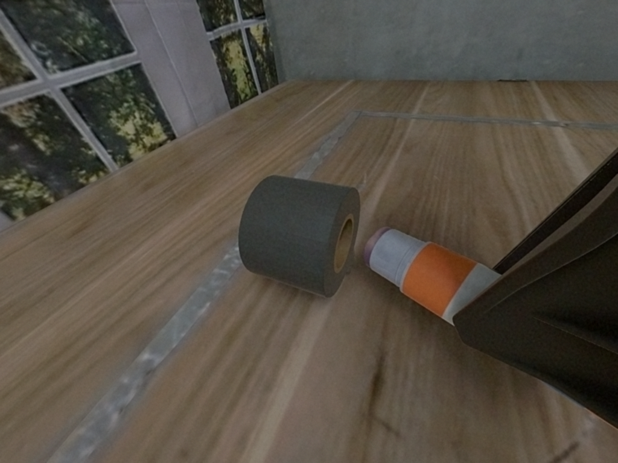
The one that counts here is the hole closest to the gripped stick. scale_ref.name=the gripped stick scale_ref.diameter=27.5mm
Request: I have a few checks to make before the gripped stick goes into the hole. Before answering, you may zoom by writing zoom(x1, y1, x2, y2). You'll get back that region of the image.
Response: zoom(280, 180, 520, 420)
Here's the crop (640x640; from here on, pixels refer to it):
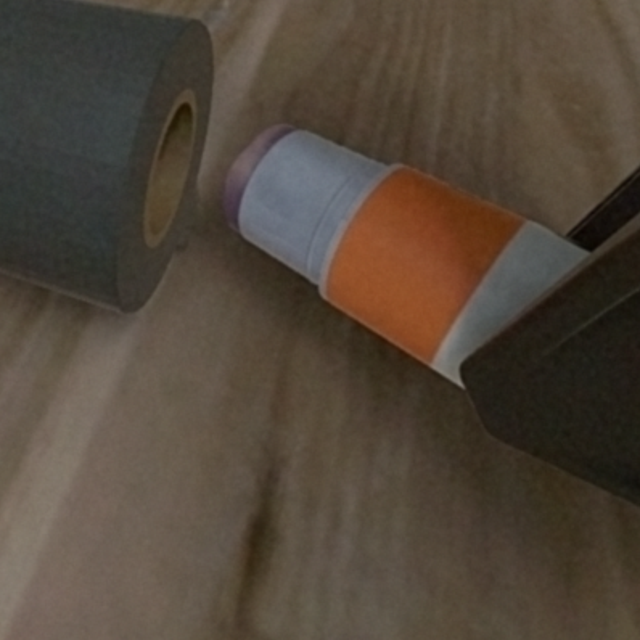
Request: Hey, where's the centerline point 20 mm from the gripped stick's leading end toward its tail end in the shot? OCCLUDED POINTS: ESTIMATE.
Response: [343, 221]
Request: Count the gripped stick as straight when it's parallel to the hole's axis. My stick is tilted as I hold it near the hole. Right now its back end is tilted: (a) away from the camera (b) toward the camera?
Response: b
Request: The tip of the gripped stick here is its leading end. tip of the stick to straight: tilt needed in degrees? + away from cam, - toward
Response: -22°
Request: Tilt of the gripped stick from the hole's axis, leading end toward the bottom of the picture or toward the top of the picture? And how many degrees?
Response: 14° up
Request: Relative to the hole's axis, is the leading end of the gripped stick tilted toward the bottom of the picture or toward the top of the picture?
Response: up
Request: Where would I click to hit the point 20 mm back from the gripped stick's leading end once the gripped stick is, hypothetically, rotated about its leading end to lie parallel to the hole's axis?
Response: [360, 198]
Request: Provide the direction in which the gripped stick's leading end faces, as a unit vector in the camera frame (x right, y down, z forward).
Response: [-0.63, -0.40, 0.66]
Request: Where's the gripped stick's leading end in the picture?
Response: [254, 173]
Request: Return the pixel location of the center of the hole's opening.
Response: [172, 168]
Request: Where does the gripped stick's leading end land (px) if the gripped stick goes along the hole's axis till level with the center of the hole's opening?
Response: [177, 155]
